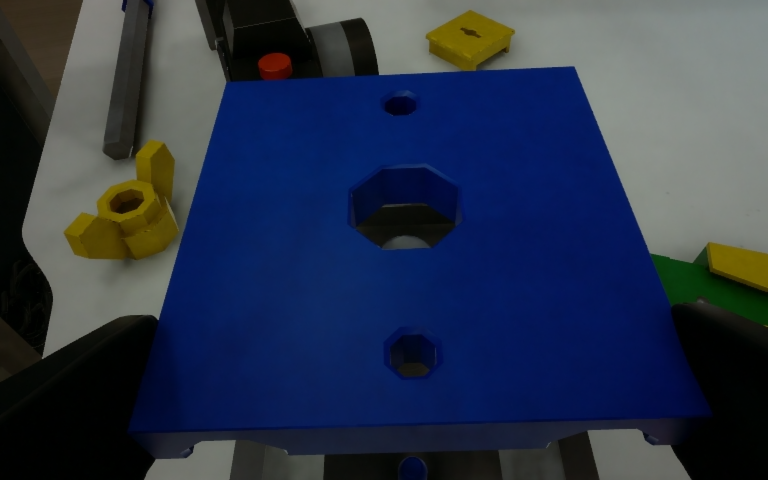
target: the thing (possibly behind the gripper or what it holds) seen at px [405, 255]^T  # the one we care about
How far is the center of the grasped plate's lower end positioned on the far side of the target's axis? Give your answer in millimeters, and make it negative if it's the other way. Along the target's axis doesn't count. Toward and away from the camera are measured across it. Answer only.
1.9

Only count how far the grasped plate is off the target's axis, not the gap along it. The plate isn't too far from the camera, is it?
Yes, it is.

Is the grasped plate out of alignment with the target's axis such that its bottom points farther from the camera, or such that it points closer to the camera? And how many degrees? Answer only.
0.5° farther

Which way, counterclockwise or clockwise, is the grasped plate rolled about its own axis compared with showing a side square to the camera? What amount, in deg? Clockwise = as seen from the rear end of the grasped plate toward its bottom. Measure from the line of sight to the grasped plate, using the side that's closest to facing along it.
1.2° counterclockwise

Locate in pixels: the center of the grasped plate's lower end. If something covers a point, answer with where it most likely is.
(406, 242)

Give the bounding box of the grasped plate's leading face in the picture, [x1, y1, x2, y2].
[154, 105, 685, 459]

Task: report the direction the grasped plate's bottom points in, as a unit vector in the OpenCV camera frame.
[0.04, 0.63, 0.77]

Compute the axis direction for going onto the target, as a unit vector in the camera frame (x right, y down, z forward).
[0.04, 0.64, 0.77]

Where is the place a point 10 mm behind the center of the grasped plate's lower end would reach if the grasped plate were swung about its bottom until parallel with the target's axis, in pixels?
(406, 211)

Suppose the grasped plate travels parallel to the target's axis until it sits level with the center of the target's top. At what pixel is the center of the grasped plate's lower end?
(406, 248)

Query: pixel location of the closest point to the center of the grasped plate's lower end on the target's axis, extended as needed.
(405, 249)
